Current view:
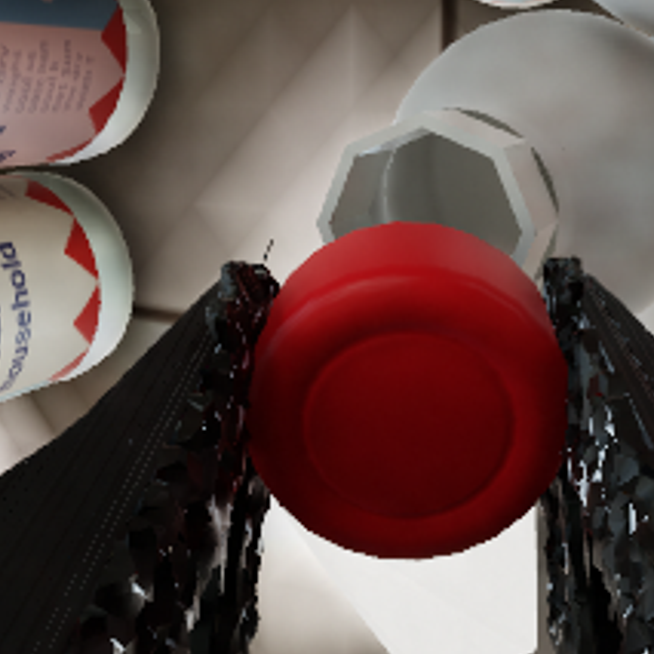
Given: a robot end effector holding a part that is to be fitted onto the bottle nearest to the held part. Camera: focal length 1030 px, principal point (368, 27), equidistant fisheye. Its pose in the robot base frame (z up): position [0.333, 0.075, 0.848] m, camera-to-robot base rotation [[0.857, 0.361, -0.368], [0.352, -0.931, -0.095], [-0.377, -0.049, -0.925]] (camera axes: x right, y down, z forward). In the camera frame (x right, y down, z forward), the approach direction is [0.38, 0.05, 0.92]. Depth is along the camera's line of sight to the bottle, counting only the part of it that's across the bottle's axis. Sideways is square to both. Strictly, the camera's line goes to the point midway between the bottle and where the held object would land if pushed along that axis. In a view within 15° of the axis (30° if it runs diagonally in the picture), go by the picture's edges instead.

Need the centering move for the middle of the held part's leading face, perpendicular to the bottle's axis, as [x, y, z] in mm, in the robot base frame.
[-6.2, 10.9, 0.0]
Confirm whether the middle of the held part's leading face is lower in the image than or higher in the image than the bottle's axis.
lower
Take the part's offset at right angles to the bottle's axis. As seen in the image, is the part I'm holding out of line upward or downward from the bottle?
downward
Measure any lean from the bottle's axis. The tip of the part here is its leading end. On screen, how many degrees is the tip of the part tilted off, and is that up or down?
16°, up
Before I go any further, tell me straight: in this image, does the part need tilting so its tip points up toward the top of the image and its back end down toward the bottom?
No
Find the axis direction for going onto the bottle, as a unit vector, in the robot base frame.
[0.00, 0.00, -1.00]
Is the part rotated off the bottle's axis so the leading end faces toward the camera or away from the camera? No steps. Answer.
away
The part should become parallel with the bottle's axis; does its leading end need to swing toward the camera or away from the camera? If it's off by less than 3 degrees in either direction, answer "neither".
toward
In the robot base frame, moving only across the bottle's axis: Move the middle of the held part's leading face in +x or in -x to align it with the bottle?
-x
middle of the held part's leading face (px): (408, 366)
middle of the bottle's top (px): (422, 228)
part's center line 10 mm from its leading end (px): (407, 409)
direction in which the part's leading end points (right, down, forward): [0.04, -0.06, 1.00]
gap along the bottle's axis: 0.8 cm
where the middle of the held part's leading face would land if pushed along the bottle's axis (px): (435, 345)
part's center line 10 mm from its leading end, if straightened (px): (369, 394)
